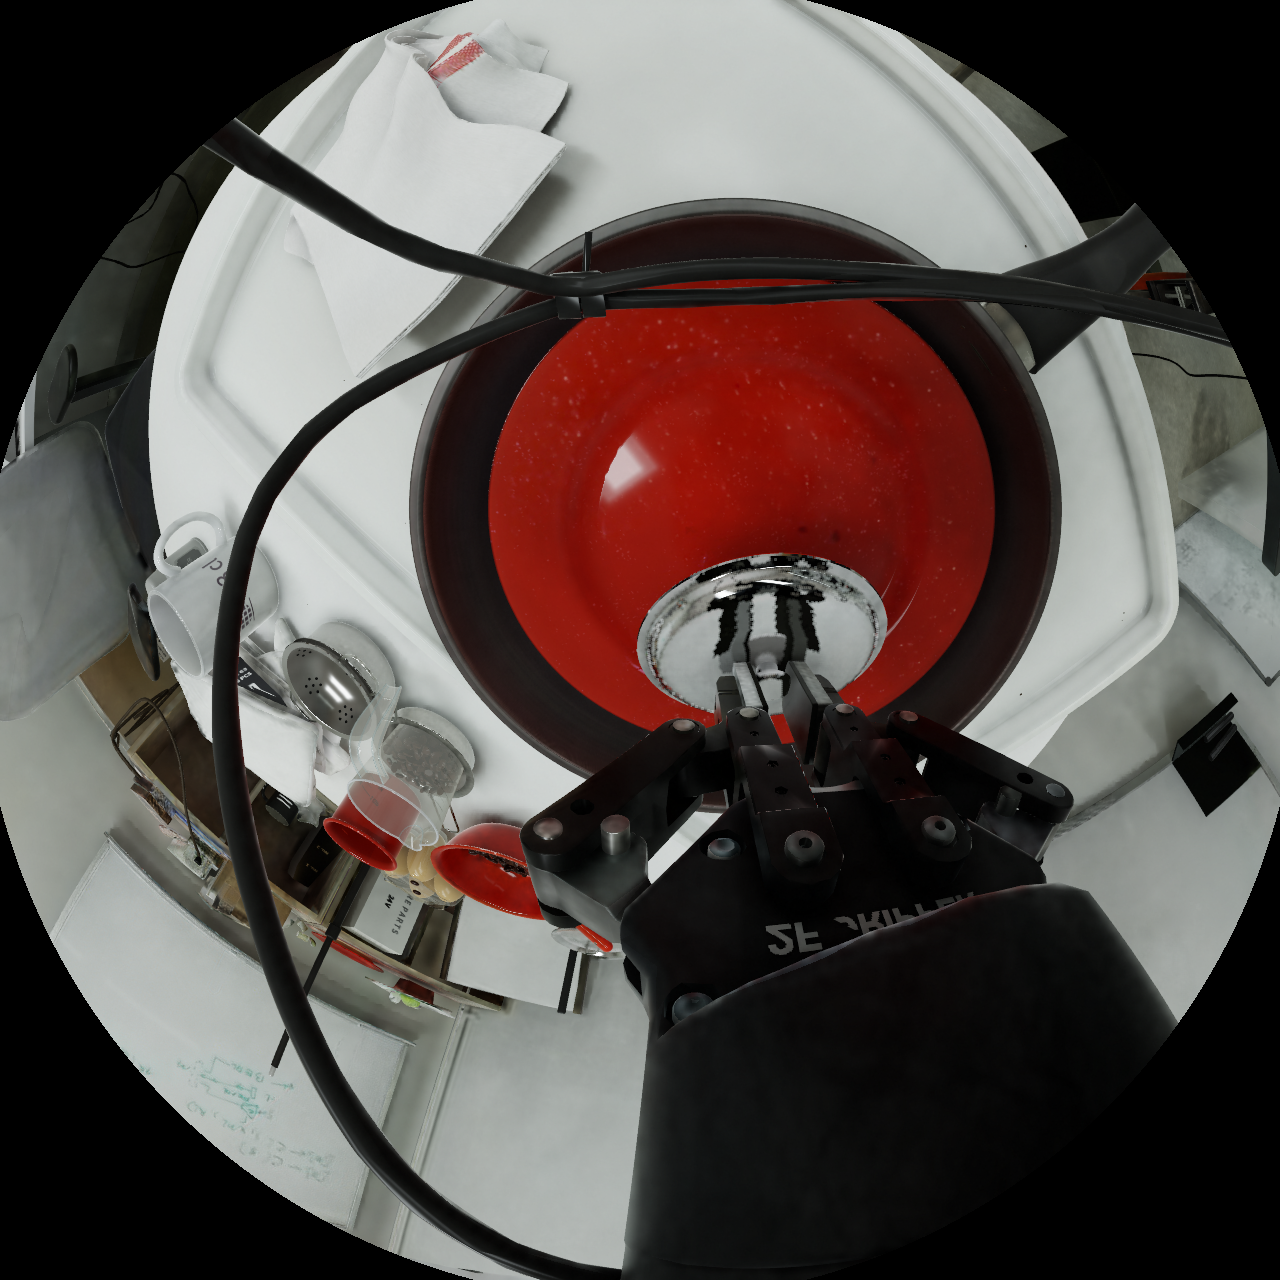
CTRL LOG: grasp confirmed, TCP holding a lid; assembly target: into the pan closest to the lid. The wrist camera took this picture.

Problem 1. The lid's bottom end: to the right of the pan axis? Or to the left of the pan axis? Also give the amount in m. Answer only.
Right, 0.0022 m

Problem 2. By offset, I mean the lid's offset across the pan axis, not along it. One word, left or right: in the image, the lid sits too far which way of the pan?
right

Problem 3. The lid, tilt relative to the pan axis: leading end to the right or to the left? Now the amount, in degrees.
0°

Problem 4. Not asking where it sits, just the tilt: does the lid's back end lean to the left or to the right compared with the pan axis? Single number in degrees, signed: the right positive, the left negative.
0

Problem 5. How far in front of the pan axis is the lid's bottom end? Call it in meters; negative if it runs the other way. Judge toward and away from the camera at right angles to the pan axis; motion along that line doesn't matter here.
-0.0116

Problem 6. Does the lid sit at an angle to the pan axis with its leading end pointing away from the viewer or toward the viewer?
Toward

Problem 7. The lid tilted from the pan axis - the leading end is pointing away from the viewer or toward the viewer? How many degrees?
Toward, 18°

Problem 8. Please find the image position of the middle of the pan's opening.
(750, 593)

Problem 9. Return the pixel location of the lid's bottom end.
(764, 649)

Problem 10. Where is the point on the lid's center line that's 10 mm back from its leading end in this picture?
(767, 671)

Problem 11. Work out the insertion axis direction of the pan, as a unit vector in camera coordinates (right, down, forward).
[0.14, -0.55, 0.82]

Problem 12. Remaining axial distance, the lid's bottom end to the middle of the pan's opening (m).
0.0247 m

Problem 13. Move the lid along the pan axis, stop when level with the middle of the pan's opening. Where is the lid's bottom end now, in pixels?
(759, 616)

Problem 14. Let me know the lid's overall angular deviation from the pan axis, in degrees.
18°
